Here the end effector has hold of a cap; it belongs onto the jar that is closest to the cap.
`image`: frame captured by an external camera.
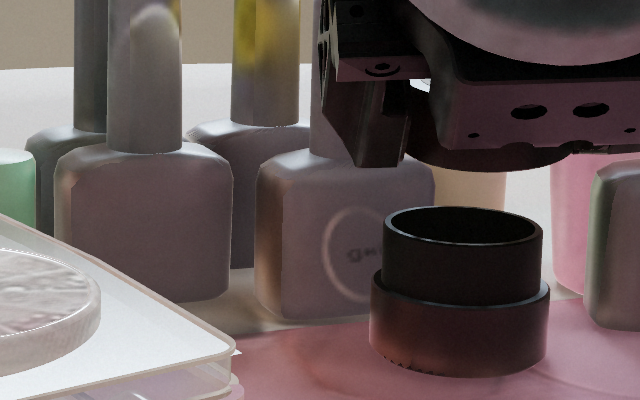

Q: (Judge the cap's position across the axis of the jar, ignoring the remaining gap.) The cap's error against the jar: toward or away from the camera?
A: Away
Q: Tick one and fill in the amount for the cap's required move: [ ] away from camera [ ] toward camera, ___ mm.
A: Toward camera, 21 mm
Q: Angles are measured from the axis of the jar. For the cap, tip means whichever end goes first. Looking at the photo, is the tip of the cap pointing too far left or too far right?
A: It's pointing too far right.
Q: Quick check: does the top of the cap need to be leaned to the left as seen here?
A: No.
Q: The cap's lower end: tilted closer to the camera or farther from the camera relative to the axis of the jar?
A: farther
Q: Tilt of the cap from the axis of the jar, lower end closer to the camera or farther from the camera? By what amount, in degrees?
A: 6° farther
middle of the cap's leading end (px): [486, 145]
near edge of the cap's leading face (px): [486, 173]
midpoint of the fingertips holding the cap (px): [482, 156]
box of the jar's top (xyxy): [383, 204, 542, 245]
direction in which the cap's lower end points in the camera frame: [0.02, 0.94, 0.34]
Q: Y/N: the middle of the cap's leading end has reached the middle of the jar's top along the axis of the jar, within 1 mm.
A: no
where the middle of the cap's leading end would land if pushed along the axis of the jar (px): [483, 201]
